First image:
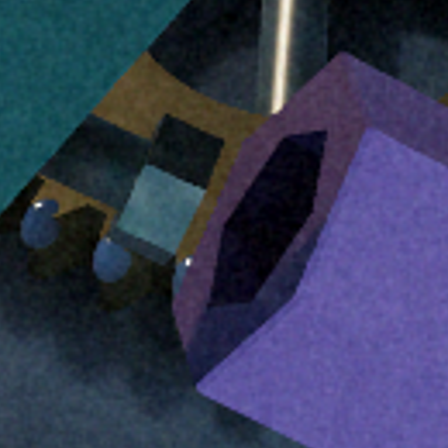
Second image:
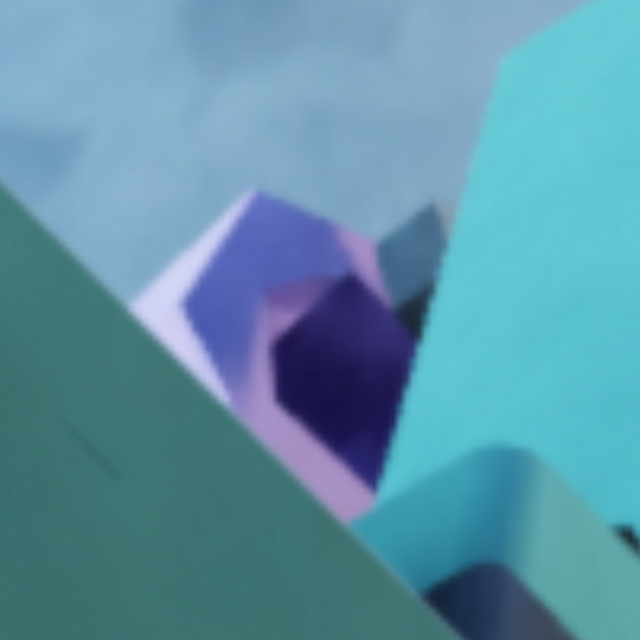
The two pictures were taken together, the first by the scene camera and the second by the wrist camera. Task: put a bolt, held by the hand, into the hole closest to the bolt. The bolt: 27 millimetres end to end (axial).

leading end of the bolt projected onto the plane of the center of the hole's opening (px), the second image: [380, 359]
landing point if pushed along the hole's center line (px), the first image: [249, 231]
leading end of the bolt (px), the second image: [429, 313]
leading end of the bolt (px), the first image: [194, 203]
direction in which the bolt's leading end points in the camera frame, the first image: [0.90, 0.42, 0.13]
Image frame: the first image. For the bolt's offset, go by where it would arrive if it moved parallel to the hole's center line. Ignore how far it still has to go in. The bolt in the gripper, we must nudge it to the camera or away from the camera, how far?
To the camera, 2.3 mm.
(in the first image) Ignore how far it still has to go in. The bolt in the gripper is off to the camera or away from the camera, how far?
Away from the camera, 2.3 mm.
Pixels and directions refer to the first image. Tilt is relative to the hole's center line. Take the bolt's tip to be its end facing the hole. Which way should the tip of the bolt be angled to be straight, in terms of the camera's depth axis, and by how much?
Away from the camera, 14.8°
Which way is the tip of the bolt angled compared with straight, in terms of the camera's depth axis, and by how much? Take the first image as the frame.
Toward the camera, 14.8°
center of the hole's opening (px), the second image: [362, 378]
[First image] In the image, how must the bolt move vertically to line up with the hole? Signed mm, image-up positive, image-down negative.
+1.5 mm
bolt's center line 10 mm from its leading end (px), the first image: [76, 148]
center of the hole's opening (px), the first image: [267, 218]
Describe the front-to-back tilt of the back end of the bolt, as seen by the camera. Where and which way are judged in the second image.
Leaning away from the camera
